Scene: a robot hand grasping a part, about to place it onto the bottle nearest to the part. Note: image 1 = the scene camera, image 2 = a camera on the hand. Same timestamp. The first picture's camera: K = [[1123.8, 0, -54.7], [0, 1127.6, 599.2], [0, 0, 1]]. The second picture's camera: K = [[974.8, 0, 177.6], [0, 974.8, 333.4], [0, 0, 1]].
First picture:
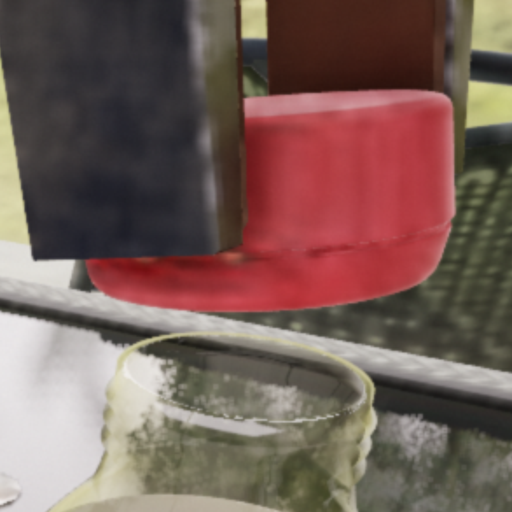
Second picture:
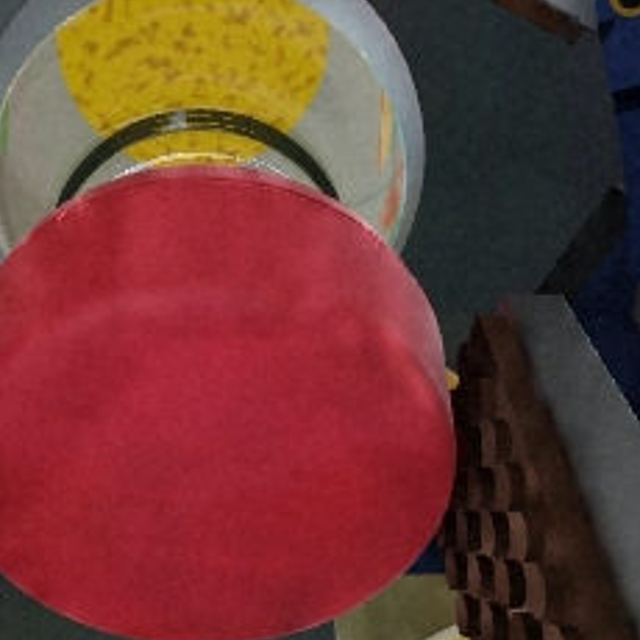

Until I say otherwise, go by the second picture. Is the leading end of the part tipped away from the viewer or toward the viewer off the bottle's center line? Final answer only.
Toward
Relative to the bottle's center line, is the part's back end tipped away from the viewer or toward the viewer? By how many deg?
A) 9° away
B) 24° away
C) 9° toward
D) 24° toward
A
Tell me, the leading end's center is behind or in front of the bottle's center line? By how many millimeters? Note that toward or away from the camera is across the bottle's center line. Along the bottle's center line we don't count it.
0.3 mm behind
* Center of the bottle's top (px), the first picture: (243, 373)
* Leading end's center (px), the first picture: (257, 278)
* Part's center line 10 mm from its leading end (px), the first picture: (260, 184)
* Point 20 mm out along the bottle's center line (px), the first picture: (273, 195)
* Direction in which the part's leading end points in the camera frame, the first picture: [0.08, 0.90, 0.43]
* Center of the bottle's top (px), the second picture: (198, 293)
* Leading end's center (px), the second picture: (200, 350)
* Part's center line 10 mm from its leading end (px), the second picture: (201, 426)
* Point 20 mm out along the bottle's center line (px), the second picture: (200, 401)
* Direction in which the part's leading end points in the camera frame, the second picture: [0.01, -0.59, 0.81]
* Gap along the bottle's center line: 11.0 mm
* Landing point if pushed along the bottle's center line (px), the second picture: (199, 296)
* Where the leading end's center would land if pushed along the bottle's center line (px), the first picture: (241, 372)
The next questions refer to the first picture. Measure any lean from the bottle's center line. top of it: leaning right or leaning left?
left
